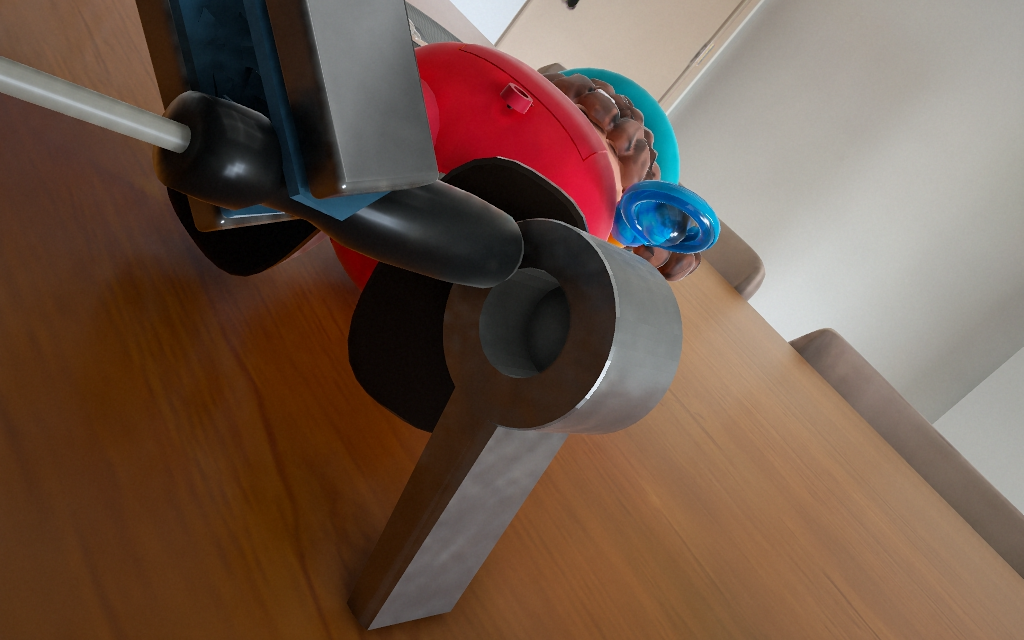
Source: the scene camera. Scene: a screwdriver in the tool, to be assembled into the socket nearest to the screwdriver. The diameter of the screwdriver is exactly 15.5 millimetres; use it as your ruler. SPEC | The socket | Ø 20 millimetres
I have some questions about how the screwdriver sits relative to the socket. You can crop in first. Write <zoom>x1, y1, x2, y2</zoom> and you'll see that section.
<zoom>240, 60, 680, 500</zoom>
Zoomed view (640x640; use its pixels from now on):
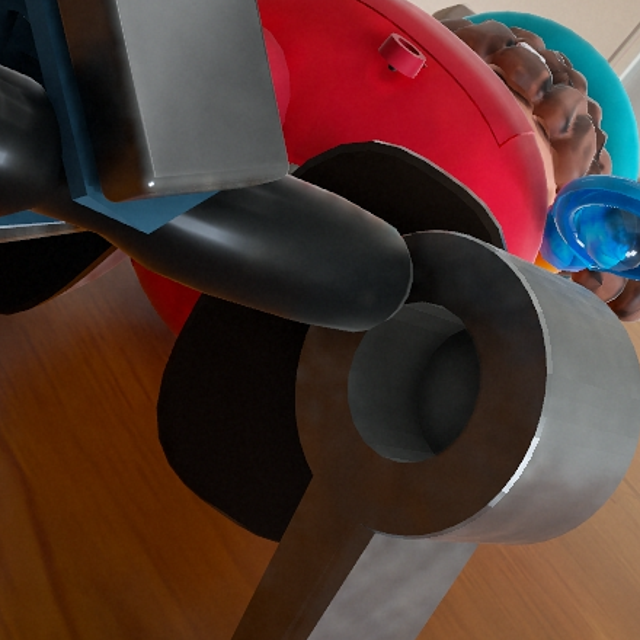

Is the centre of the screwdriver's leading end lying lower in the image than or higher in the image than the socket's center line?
Higher

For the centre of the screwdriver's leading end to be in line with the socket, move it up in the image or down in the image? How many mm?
11.0 mm down

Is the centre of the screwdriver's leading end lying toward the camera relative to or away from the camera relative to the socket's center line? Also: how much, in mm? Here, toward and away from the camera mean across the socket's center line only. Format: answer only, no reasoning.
8.2 mm away

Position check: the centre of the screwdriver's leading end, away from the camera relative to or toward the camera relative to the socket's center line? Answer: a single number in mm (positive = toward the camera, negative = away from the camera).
-8.2

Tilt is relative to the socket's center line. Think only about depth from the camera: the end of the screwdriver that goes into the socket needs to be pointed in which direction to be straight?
Toward the camera

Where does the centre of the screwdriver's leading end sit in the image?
[379, 281]

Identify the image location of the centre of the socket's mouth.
[411, 381]

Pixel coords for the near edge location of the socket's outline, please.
[476, 403]

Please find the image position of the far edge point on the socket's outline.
[351, 362]

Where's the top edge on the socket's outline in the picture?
[434, 303]

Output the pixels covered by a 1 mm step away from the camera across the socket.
6.5

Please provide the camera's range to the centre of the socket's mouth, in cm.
14.6 cm

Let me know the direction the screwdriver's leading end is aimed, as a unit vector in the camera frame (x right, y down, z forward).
[0.56, 0.14, 0.82]

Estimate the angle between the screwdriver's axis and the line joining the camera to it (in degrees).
37

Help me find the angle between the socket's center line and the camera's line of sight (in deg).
36

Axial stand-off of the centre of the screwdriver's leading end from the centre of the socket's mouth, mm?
1.5 mm

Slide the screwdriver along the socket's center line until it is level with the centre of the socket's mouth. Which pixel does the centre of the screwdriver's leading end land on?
[386, 283]

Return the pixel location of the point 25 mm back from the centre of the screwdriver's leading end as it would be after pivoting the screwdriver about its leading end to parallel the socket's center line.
[243, 233]
